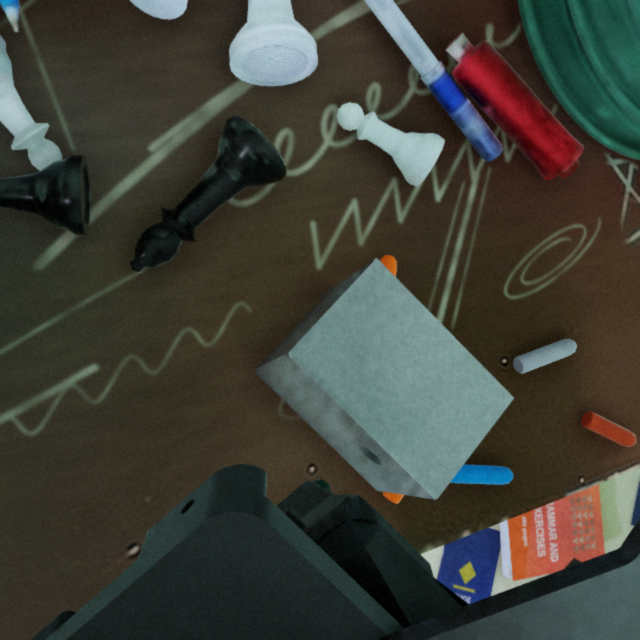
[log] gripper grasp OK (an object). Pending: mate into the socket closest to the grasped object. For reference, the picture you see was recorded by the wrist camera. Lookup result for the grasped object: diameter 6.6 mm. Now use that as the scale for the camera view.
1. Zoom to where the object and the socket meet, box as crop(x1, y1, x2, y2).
crop(300, 400, 410, 510)
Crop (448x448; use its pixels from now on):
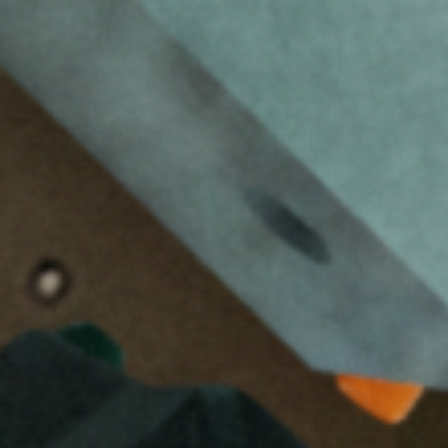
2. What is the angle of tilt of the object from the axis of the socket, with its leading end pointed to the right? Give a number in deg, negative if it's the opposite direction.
-2
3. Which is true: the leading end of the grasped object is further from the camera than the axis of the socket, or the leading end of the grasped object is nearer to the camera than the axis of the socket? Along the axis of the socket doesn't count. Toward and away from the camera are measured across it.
nearer
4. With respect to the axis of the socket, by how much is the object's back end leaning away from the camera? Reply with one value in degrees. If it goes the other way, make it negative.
-3
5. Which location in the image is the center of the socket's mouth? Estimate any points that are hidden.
(286, 225)
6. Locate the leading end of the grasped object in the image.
(103, 338)
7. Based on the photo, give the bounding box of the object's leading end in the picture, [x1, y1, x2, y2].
[70, 310, 136, 365]
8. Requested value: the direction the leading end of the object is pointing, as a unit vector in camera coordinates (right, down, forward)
[0.61, -0.69, 0.38]
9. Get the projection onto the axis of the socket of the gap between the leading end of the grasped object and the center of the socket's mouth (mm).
16
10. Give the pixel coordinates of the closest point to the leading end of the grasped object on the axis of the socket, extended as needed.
(149, 392)
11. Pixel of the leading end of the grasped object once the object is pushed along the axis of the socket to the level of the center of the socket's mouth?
(244, 169)
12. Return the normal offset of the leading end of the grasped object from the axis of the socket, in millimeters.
6
